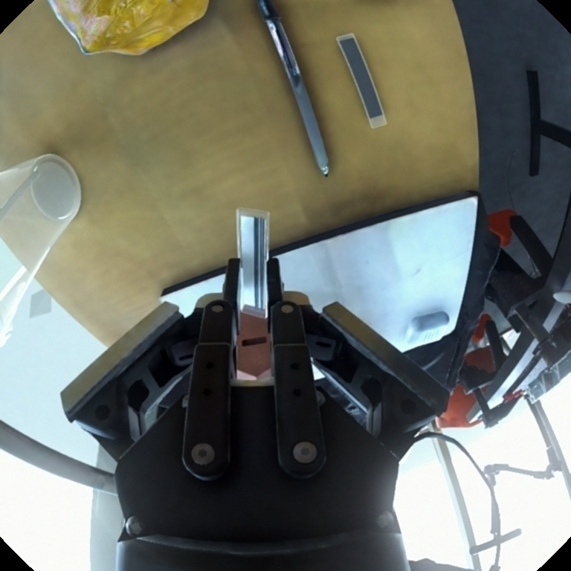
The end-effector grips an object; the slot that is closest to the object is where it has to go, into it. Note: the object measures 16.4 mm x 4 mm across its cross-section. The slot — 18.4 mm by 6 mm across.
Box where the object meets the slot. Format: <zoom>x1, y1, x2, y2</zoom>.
<zoom>170, 210, 340, 380</zoom>
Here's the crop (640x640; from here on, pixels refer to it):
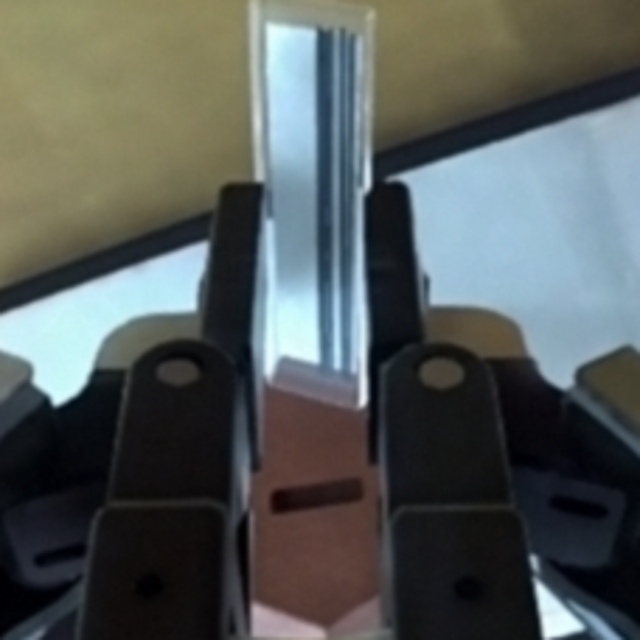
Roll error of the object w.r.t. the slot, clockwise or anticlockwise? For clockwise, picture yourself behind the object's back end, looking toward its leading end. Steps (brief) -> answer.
Across its leading end, its midline runs from [271, 379] to [363, 405]
Matched to the slot, that would run from [267, 393] to [366, 390]
So it's rolled about 24° clockwise
Final answer: clockwise
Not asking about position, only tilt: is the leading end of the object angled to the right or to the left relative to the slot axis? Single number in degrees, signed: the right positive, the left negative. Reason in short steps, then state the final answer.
Leading end at [317, 392]
50 mm back along its center line: [311, 119]
If it were straight, that would be at [236, 139]
The difference has a component of 78.7 px to the right
At about 7.51 px/mm, that's 78.7 / 7.51 = 10.5 mm
Its back end leans asin(10.5 / 50) = 12° that way, so its leading end points to the left
Final answer: -12
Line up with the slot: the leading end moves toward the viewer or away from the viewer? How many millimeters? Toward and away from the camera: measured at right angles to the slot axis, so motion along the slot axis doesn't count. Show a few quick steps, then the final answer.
Leading end at [317, 392], slot at [316, 495]
Gap along the axis ≈ 33.3 mm
Pushed straight in, it lands at [356, 507]
Its miss has a component of 24.6 px toward the viewer
Scale that way ≈ 4.13 px/mm
Offset = 24.6 / 4.13 = 6.0 mm
Final answer: away, 6.0 mm
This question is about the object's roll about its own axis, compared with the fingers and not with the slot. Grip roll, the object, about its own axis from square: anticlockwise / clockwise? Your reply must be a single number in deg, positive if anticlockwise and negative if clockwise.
-23
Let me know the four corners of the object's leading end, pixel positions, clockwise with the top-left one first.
[276, 372], [368, 397], [359, 413], [266, 387]
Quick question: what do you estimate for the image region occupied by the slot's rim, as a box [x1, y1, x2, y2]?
[270, 476, 364, 515]
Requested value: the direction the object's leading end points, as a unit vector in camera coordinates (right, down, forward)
[-0.06, 0.80, 0.60]
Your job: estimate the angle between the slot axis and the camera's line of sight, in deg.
38°
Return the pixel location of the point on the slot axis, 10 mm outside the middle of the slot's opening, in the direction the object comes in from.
[304, 464]
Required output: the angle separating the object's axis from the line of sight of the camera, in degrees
47°
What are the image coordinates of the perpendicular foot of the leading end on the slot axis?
[272, 380]
